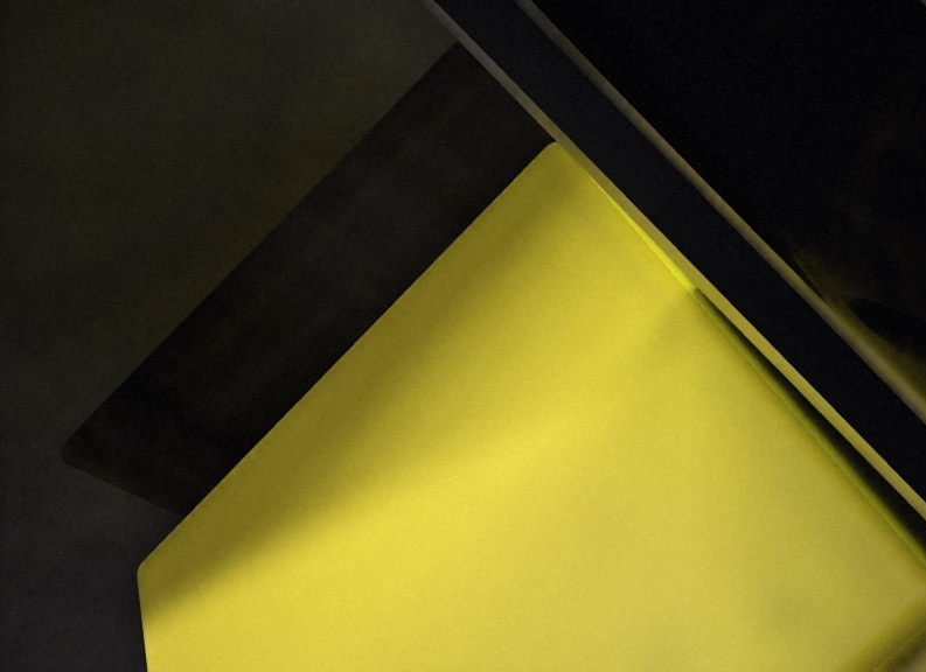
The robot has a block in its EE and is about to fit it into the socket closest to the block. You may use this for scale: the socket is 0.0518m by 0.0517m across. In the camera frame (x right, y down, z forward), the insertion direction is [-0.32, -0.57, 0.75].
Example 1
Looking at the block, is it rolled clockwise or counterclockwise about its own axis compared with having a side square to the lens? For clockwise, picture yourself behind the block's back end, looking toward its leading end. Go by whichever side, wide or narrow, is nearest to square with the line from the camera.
Counterclockwise
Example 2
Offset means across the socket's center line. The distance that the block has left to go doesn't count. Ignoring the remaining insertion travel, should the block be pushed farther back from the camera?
No.
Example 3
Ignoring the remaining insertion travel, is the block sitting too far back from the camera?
Yes.
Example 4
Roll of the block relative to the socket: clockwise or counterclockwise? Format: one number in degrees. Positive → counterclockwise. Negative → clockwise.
-1
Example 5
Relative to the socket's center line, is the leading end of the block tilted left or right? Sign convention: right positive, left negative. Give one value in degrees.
-4
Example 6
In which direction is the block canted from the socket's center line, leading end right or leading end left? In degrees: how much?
Left, 4 deg
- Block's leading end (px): (529, 479)
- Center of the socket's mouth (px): (492, 390)
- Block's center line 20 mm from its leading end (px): (615, 639)
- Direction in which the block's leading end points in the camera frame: [-0.38, -0.54, 0.75]
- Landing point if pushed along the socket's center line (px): (518, 452)
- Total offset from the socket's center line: 8.4 mm
